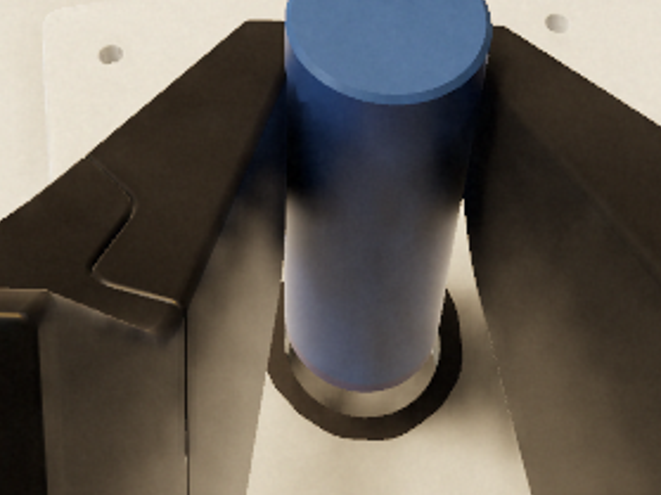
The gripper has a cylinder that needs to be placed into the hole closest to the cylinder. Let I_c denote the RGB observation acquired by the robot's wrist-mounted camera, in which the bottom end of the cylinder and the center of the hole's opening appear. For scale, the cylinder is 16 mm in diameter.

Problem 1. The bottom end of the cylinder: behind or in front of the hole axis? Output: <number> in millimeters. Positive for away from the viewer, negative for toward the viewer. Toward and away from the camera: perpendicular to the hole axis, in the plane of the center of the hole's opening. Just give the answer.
-1.6
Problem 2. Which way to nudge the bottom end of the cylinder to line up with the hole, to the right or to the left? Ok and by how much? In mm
0.2 mm right
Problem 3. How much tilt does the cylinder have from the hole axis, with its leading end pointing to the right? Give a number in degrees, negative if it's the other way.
-1.6
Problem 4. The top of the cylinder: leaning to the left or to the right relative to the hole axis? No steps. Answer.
right
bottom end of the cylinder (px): [360, 316]
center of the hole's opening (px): [361, 336]
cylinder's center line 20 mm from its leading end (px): [370, 214]
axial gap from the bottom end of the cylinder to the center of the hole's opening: 7.9 mm
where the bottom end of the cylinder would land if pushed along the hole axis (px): [359, 351]
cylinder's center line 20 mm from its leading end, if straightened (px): [364, 214]
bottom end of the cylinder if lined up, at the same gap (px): [363, 301]
